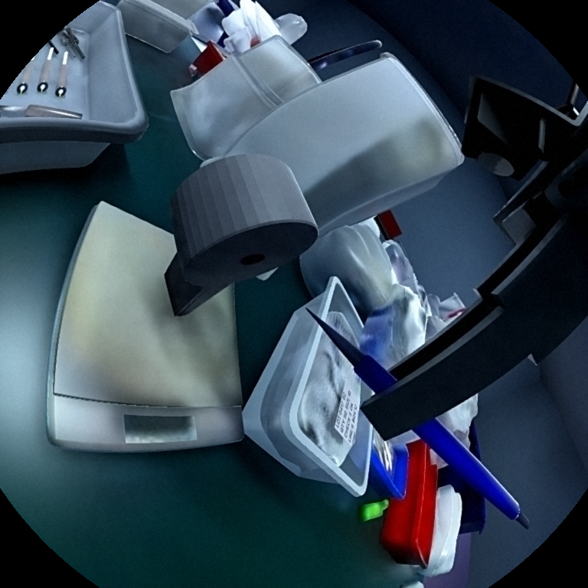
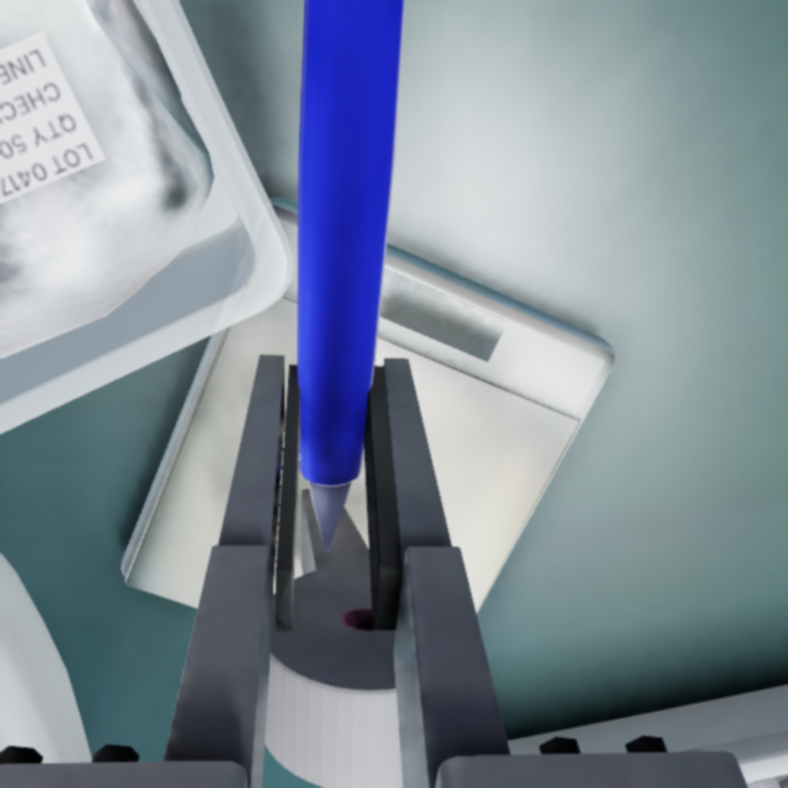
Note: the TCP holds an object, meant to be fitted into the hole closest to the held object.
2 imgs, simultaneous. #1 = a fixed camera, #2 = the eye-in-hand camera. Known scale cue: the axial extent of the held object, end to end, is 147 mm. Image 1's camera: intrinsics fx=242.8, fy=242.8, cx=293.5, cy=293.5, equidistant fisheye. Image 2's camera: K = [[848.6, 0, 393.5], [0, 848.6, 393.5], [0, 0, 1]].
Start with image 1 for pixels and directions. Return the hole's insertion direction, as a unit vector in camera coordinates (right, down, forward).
[-0.35, -0.93, 0.12]
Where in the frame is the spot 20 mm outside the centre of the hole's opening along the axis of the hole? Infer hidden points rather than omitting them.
[273, 316]
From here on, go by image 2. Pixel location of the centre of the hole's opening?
[367, 619]
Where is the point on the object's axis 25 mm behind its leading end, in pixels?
[330, 475]
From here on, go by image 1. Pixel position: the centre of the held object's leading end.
[305, 307]
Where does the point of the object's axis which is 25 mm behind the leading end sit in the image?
[359, 360]
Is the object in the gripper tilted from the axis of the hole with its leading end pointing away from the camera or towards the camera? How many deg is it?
15 deg away
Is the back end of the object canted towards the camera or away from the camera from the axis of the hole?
Towards
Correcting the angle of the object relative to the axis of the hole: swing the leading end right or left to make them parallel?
Right
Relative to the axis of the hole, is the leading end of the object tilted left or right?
Left
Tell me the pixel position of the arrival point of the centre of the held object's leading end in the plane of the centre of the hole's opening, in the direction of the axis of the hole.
[284, 251]
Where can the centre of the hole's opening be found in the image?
[253, 259]
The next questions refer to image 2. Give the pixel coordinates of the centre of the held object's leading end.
[326, 551]
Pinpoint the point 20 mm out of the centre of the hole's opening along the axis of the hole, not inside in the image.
[371, 538]
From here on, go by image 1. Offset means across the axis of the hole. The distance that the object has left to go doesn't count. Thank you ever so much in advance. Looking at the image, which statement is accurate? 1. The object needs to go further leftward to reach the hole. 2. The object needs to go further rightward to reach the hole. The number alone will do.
1
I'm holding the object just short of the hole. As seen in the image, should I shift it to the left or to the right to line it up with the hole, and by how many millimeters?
To the left, 10.8 mm
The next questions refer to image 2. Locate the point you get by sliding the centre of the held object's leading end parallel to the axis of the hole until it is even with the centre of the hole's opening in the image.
[324, 639]
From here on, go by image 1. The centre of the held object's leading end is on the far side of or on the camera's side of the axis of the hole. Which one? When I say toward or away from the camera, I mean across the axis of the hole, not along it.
Far side
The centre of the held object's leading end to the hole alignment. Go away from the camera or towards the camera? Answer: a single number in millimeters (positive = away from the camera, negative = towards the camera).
-4.3
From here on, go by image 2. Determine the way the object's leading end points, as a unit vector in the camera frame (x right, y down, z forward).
[-0.09, 0.68, 0.72]
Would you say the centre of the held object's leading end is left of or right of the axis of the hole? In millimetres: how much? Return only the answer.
9.1 mm left
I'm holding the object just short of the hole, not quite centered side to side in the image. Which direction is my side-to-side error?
Leftward.
